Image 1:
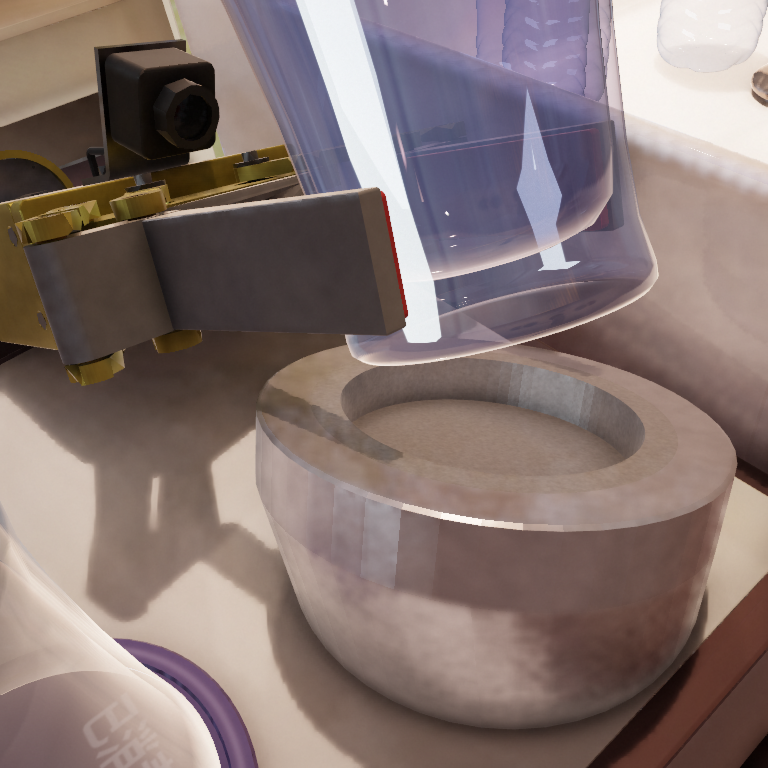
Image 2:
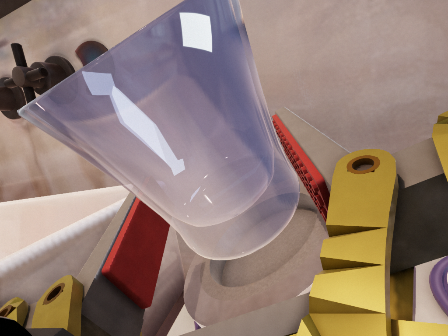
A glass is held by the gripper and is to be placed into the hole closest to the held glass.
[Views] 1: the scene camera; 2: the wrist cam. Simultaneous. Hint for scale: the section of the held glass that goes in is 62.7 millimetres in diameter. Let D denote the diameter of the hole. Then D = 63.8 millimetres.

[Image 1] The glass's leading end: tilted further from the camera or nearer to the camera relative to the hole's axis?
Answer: nearer
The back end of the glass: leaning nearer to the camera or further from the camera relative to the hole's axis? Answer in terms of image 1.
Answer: further
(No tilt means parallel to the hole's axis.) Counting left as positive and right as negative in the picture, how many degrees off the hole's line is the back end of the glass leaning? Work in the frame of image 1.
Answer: 21°
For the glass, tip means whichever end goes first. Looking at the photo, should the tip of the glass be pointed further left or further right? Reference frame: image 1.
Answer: It should be pointed further left.
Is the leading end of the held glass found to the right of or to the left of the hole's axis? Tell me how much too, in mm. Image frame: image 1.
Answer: 0.0 mm
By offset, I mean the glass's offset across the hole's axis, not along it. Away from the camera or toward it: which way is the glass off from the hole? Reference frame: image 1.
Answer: toward
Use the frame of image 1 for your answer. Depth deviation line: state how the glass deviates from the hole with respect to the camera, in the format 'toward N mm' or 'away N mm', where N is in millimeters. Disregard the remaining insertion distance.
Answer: toward 0.9 mm
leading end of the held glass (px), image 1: [501, 318]
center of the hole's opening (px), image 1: [490, 406]
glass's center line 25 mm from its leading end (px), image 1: [470, 197]
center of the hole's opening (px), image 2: [259, 233]
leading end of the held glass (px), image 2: [238, 203]
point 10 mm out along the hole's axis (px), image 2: [248, 218]
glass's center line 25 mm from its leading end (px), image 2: [214, 168]
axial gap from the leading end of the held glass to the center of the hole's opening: 19.6 mm
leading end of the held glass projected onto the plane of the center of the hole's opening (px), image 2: [260, 231]
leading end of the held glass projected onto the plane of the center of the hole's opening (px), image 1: [490, 407]
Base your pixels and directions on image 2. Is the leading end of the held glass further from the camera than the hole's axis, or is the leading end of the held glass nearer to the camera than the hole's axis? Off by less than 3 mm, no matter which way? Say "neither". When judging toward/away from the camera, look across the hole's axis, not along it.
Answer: neither
